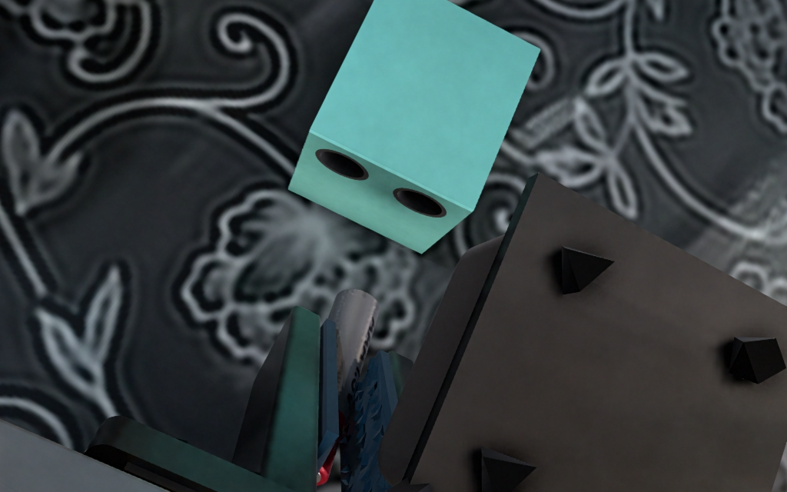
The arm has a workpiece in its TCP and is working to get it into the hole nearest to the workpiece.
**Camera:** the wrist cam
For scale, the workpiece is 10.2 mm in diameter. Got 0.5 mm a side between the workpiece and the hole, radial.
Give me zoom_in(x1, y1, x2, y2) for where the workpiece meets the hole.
zoom_in(220, 80, 560, 420)
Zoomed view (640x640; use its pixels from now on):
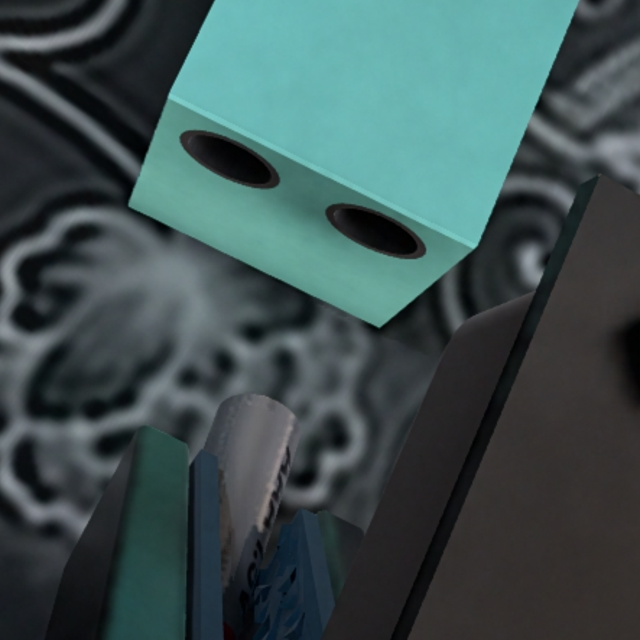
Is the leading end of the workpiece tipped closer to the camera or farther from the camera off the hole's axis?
Farther
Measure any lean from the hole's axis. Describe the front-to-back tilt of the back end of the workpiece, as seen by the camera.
Leaning toward the camera
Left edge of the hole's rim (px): [334, 213]
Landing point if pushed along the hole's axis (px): [351, 213]
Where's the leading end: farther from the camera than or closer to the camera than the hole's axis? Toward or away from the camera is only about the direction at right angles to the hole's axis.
Closer
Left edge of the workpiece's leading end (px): [219, 404]
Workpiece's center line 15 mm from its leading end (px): [227, 518]
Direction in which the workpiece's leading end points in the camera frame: [0.22, -0.69, 0.69]
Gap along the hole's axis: 28 mm
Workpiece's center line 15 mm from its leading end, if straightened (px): [208, 535]
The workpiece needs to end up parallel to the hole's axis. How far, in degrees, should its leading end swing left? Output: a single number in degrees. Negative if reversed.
-5
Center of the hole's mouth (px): [375, 231]
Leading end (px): [260, 419]
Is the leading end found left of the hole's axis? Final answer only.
Yes
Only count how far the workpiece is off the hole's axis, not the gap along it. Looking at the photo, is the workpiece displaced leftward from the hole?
Yes
